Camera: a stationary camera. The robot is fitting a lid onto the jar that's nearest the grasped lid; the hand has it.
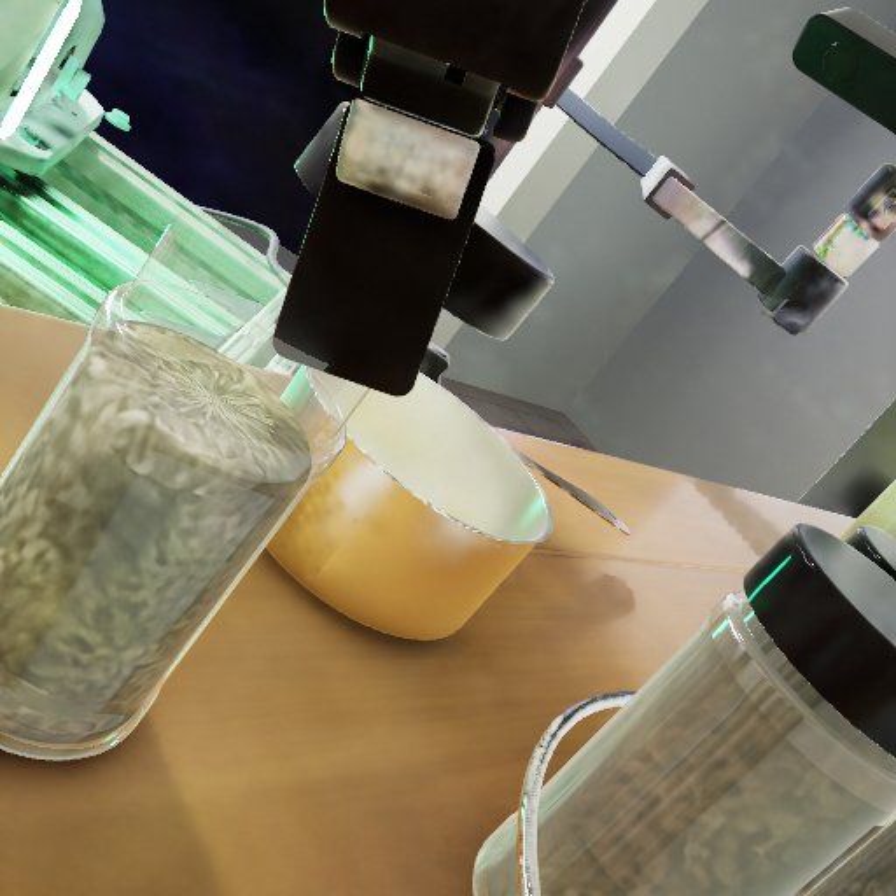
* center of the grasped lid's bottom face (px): (403, 252)
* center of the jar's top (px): (236, 361)
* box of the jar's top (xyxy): [110, 276, 350, 452]
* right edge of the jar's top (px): (349, 438)
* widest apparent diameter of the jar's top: 279 px
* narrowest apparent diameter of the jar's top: 106 px
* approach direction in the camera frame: [-0.59, 0.74, 0.34]
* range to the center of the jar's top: 17.6 cm
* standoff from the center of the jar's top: 27 mm
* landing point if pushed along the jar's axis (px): (313, 378)
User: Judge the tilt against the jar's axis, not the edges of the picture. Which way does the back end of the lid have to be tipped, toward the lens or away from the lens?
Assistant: Toward the lens
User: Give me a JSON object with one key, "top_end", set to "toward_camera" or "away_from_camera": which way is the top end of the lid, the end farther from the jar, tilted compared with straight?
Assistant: {"top_end": "away_from_camera"}
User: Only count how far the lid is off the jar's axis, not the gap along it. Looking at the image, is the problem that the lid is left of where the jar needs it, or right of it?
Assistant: It's right of it.
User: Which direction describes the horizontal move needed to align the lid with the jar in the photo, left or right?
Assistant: Left
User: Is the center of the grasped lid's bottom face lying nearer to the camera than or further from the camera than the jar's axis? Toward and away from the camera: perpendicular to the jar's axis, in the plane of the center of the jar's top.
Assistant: further
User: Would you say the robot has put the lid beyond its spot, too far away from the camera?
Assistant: Yes
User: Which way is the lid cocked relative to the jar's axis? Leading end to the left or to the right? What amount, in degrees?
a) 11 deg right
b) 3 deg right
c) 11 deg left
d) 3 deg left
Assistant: d
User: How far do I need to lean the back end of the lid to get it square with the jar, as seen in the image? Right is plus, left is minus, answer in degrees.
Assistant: -3°
